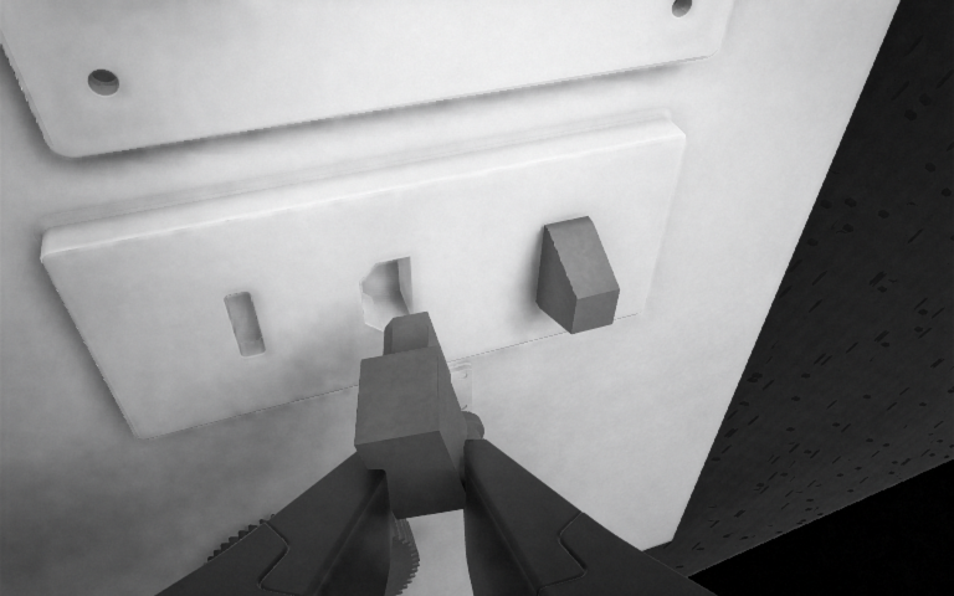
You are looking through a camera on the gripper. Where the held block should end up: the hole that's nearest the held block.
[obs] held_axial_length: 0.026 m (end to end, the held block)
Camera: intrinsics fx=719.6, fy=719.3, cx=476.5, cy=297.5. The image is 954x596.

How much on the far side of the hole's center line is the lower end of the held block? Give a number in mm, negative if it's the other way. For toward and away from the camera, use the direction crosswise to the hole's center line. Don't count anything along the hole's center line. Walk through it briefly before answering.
Leading end at [417, 348], hole at [389, 297]
Gap along the axis ≈ 20.1 mm
Pushed straight in, it lands at [388, 274]
Its miss has a component of 22.4 px nearer to the camera
Scale that way ≈ 3.69 px/mm
Offset = 22.4 / 3.69 = 6.1 mm
Answer: -6.1
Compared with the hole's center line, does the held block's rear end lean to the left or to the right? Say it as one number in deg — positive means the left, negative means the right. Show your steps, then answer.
Leading end at [417, 348]
20 mm back along its center line: [416, 444]
If it were straight, that would be at [453, 439]
The difference has a component of 36.0 px to the left
At about 6.54 px/mm, that's 36.0 / 6.54 = 5.5 mm
Its rear end leans asin(5.5 / 20) = 16° that way, so its leading end points to the right
Answer: 16
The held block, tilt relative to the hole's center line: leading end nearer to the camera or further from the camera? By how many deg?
further, 4 deg
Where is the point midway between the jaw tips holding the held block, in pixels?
[436, 457]
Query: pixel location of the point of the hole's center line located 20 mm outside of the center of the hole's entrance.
[417, 371]
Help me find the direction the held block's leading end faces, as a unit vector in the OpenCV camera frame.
[-0.06, -0.69, 0.72]
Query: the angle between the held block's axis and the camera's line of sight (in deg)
47 deg
